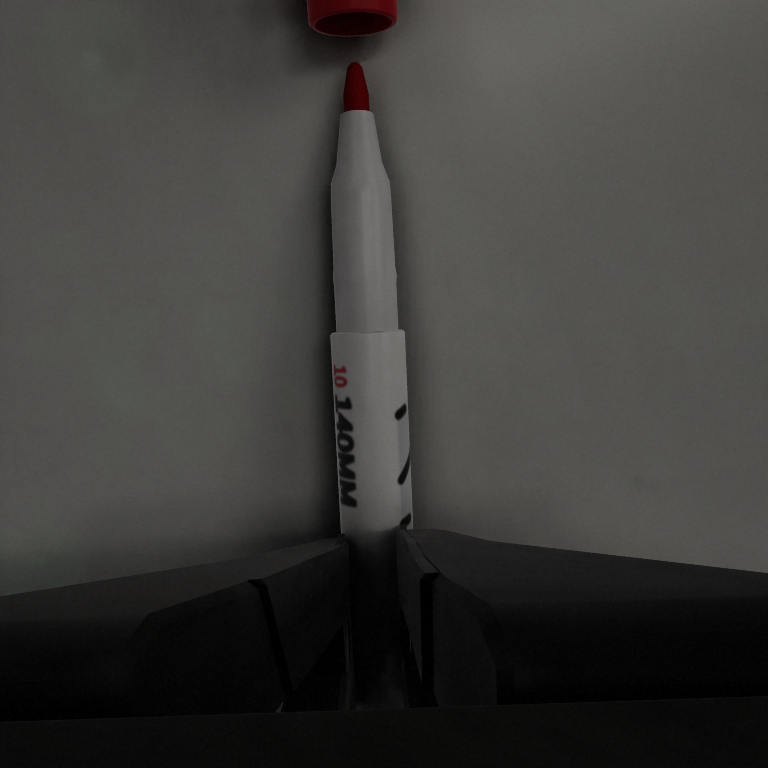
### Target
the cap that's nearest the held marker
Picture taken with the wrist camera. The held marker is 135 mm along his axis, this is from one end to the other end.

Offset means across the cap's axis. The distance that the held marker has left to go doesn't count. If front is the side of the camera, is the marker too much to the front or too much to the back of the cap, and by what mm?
Too much to the back, 6 mm.
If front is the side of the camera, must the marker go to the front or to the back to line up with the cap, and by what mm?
To the front, 6 mm.
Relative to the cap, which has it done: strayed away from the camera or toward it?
away
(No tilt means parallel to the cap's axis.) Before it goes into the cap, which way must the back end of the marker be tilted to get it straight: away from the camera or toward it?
The back end must be tilted 7° away from the camera.
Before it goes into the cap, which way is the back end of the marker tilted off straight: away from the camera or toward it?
The back end is tilted 7° toward the camera.
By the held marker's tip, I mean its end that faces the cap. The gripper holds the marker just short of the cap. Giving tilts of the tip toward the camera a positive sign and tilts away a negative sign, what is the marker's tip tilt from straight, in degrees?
-7°
